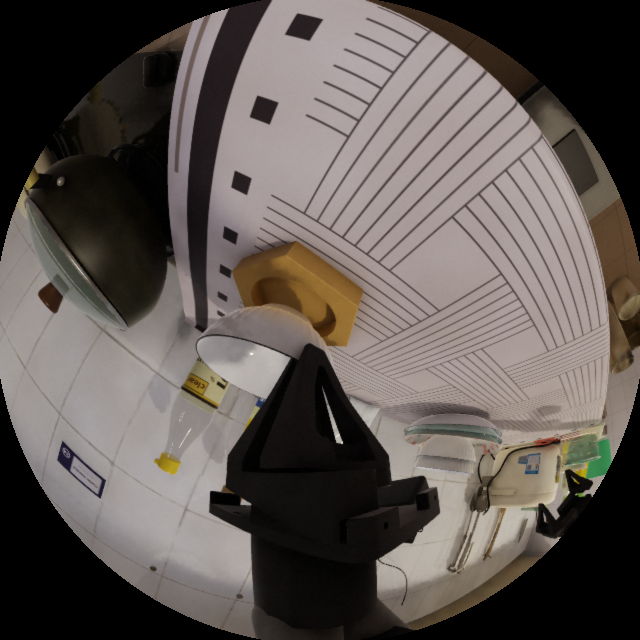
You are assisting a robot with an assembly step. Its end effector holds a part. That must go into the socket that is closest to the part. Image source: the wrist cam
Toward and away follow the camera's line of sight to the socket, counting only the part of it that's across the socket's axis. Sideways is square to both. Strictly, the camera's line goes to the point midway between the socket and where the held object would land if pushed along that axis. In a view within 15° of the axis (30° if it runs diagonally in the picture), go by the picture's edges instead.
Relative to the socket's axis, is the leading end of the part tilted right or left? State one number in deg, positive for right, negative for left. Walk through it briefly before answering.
Leading end at [283, 324]
50 mm back along its center line: [264, 373]
If it were straight, that would be at [259, 373]
The difference has a component of 4.7 px right
At about 1.26 px/mm, that's 4.7 / 1.26 = 3.7 mm
Its back end leans asin(3.7 / 50) = 4° that way, so its leading end points left
So: -4
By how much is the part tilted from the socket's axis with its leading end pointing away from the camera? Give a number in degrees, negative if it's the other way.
5
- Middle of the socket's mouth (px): [291, 311]
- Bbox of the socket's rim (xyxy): [251, 277, 336, 338]
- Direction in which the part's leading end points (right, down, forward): [0.22, -0.76, 0.60]
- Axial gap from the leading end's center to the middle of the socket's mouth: 12.5 mm
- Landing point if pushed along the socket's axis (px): [289, 313]
